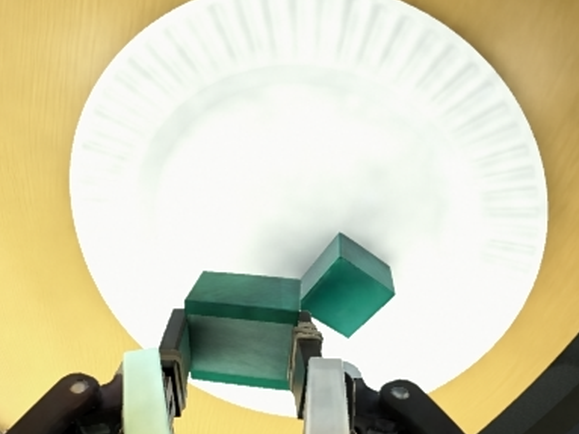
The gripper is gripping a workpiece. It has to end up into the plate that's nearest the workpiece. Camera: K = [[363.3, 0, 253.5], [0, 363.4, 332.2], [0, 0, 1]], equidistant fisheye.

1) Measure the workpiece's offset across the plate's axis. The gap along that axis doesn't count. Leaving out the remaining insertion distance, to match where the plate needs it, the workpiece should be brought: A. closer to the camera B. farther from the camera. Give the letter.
A
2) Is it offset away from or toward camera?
Away
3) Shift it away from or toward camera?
Toward
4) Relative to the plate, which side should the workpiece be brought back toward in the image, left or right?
Right
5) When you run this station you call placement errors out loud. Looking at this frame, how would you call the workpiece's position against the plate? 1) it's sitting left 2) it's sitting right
1
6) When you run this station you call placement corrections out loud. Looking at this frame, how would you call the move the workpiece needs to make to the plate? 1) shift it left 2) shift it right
2
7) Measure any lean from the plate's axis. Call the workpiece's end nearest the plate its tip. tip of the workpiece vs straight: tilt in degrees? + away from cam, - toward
+9.3°
